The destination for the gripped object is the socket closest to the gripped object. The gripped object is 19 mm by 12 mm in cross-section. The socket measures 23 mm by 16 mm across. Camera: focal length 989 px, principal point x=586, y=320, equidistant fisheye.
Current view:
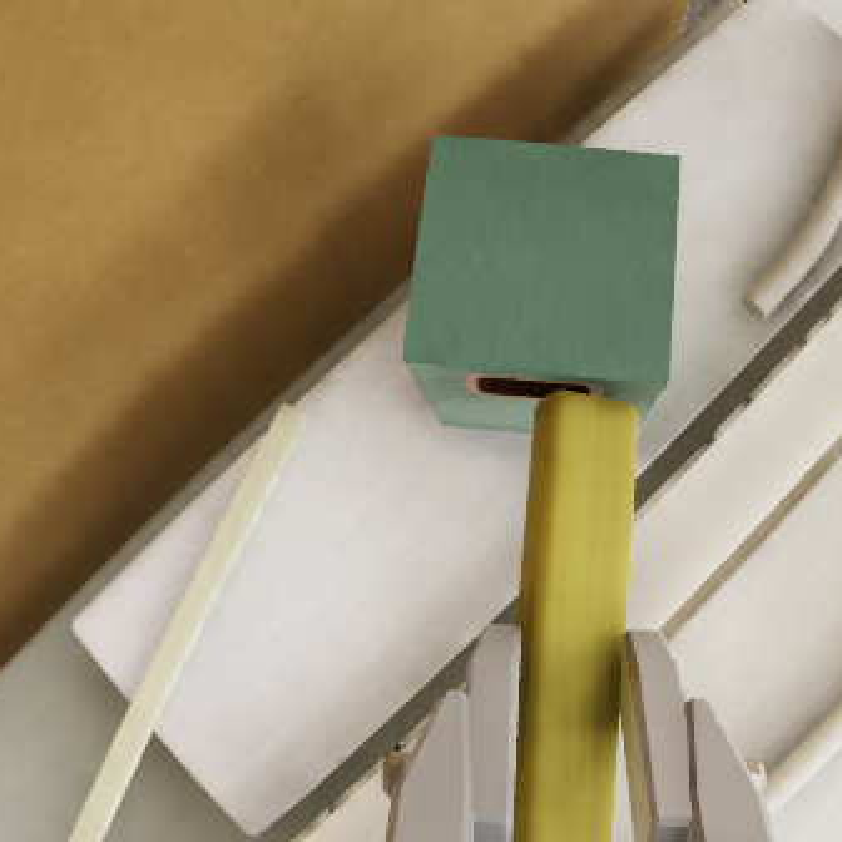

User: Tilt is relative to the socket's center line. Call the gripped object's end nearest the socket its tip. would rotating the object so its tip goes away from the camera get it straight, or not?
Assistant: no
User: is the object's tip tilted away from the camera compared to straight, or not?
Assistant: yes
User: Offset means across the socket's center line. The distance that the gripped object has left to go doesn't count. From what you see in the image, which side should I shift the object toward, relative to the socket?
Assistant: The left
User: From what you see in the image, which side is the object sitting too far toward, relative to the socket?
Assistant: The right
